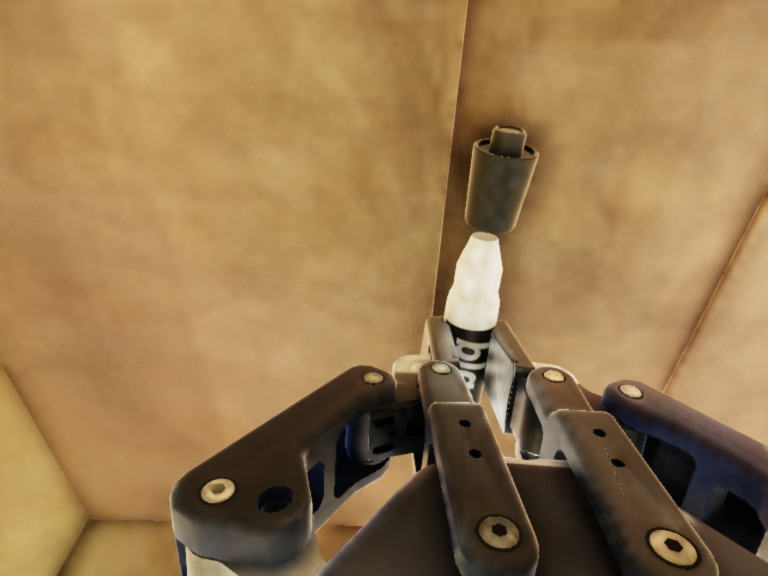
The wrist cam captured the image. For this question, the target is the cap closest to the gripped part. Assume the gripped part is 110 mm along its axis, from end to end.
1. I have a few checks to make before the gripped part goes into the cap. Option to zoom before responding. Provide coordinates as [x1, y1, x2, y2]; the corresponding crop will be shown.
[380, 160, 580, 360]
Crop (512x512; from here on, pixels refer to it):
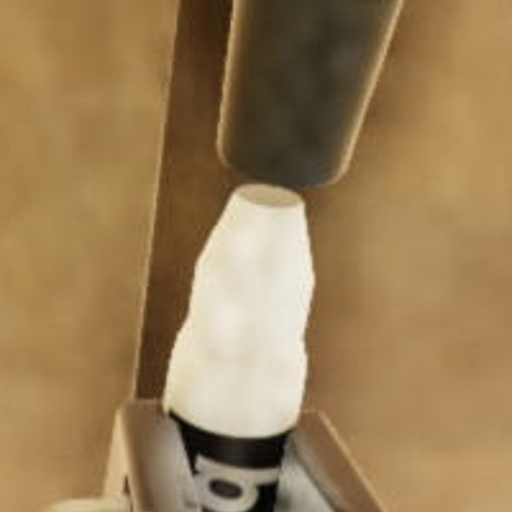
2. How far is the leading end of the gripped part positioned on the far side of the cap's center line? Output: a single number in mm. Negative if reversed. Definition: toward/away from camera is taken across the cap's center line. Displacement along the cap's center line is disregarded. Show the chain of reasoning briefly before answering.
Leading end at (268, 196), cap at (280, 157)
Gap along the axis ≈ 4.2 mm
Pushed straight in, it lands at (275, 164)
Its miss has a component of 8.2 px to the near side
Scale that way ≈ 3.56 px/mm
Offset = 8.2 / 3.56 = 2.3 mm
Final answer: -2.3
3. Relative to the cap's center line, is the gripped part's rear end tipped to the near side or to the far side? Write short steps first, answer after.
Leading end at (268, 196)
30 mm back along its center line: (229, 412)
If it were straight, that would be at (224, 394)
The difference has a component of 18.3 px to the near side
At about 4.44 px/mm, that's 18.3 / 4.44 = 4.1 mm
Its rear end leans asin(4.1 / 30) = 8° that way, so its leading end points to the far side
Final answer: Near side
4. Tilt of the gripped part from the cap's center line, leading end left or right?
Left
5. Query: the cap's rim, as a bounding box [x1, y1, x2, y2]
[219, 130, 342, 186]
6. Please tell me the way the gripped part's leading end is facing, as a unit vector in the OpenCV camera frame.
[0.08, -0.90, -0.44]
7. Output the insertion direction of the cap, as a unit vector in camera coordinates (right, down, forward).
[0.08, -0.82, -0.56]
